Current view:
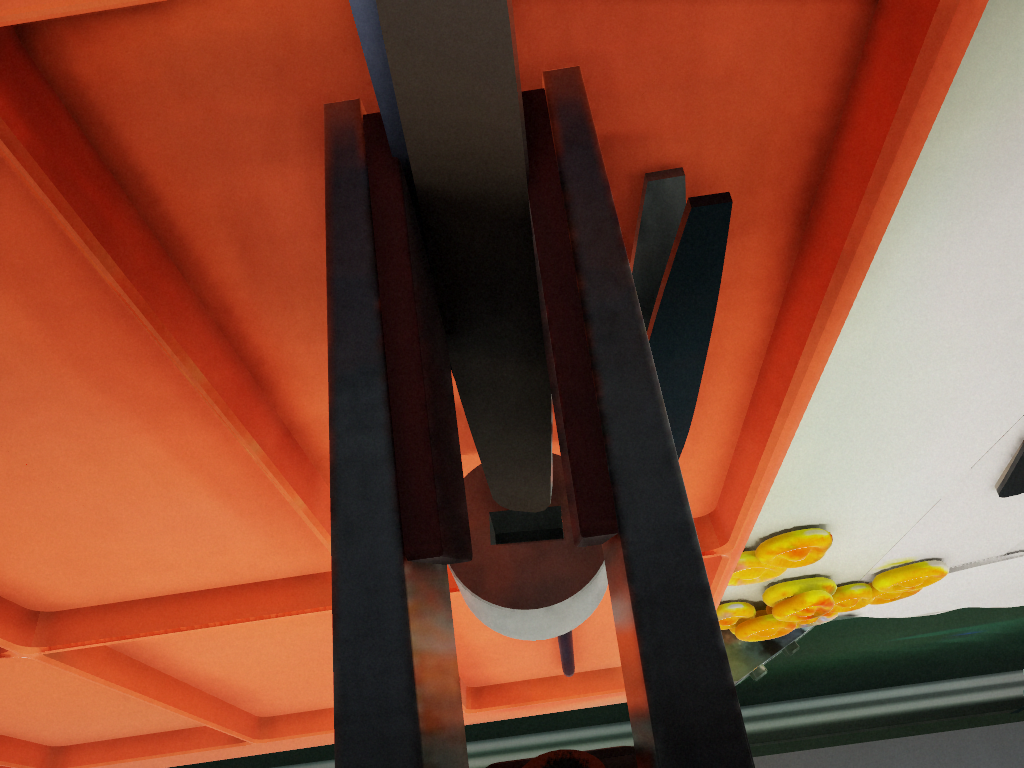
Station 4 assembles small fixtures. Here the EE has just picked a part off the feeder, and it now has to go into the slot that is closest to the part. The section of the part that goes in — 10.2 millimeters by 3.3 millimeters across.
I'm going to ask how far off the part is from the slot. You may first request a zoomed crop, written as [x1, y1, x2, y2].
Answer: [470, 410, 640, 580]
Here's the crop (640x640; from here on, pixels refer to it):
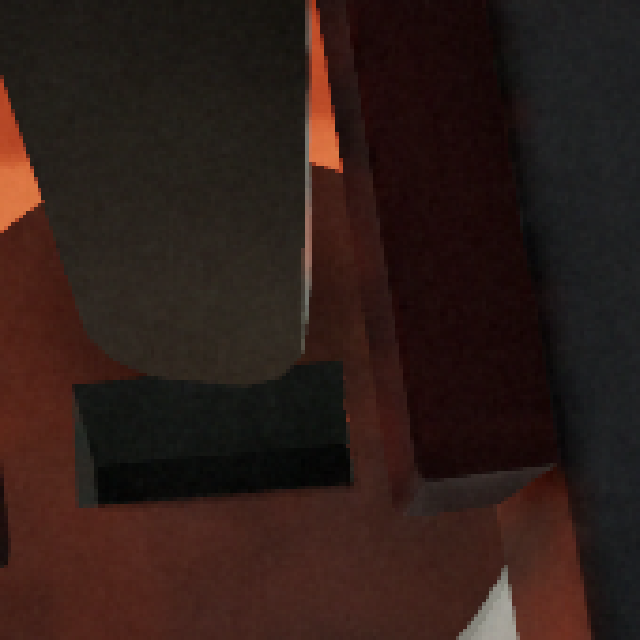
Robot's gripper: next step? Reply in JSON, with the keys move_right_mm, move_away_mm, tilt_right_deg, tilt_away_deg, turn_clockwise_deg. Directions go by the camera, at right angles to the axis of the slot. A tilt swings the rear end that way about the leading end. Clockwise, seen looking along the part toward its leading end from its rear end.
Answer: {"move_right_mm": -0.5, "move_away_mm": 0.1, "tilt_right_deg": 0, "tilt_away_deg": 0, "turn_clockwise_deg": -11}
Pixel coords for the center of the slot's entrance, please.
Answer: (210, 433)
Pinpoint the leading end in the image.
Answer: (205, 348)
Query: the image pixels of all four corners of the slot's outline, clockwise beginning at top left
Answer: (71, 383), (341, 359), (354, 483), (77, 508)
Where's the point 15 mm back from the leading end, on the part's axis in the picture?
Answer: (175, 196)
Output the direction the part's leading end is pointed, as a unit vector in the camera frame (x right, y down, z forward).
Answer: [0.09, 0.55, 0.83]
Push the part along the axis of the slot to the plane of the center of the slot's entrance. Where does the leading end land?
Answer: (220, 432)
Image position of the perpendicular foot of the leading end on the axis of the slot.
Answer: (195, 349)
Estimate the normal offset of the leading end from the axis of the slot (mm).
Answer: 0 mm
